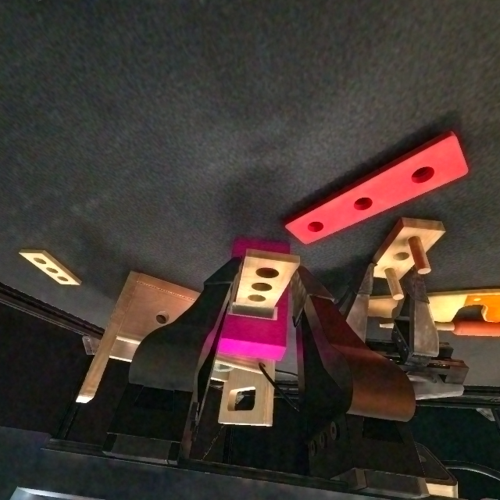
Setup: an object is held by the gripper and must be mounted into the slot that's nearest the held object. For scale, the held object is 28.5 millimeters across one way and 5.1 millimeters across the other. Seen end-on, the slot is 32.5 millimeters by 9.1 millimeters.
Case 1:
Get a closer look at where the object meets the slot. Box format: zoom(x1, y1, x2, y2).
zoom(190, 210, 340, 360)
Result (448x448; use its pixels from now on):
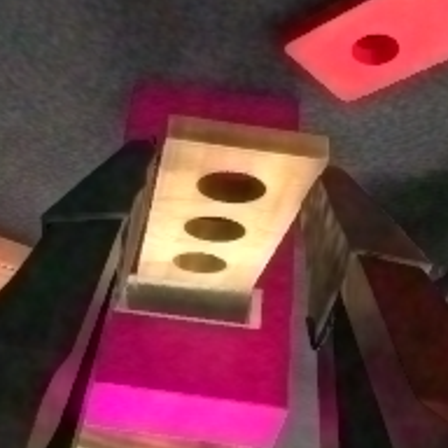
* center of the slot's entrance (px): (185, 299)
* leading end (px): (194, 274)
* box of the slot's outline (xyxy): [117, 274, 252, 325]
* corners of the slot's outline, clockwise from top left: (123, 274), (252, 290), (249, 325), (117, 308)
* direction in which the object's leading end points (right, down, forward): [-0.12, 0.52, 0.85]
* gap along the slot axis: 2 mm
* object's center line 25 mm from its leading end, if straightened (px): (197, 226)
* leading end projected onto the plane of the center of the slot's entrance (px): (193, 277)
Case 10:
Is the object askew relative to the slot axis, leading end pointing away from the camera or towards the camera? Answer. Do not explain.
away
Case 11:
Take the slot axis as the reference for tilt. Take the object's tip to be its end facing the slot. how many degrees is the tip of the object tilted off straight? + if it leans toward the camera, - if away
-5°
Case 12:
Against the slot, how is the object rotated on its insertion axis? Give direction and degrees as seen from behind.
Anticlockwise 2°
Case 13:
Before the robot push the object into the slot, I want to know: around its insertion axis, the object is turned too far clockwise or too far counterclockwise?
Too far counterclockwise
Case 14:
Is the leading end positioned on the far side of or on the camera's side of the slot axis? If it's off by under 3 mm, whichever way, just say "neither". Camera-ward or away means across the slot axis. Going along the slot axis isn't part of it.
far side
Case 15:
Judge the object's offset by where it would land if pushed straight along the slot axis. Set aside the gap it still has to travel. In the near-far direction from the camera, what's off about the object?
It's too far from the camera.
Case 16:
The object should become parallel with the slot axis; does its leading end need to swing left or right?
right
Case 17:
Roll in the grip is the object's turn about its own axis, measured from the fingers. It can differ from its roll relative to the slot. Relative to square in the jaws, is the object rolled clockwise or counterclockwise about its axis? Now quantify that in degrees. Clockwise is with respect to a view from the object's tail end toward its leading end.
1° counterclockwise
